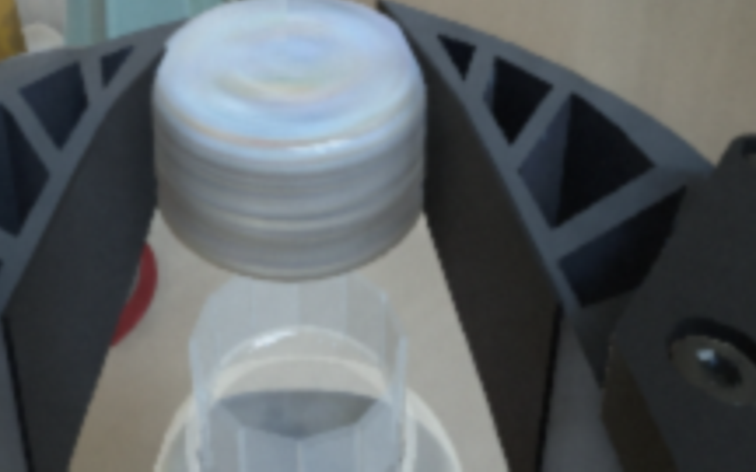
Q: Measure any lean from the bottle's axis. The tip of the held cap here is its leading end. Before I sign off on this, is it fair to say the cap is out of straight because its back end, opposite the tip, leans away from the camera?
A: No
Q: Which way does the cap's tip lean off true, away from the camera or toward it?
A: Away
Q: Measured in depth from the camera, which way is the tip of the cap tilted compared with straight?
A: Away from the camera
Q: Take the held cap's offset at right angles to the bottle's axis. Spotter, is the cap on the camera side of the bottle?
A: No
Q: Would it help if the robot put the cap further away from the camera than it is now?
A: No
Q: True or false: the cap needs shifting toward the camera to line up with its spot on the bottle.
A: True
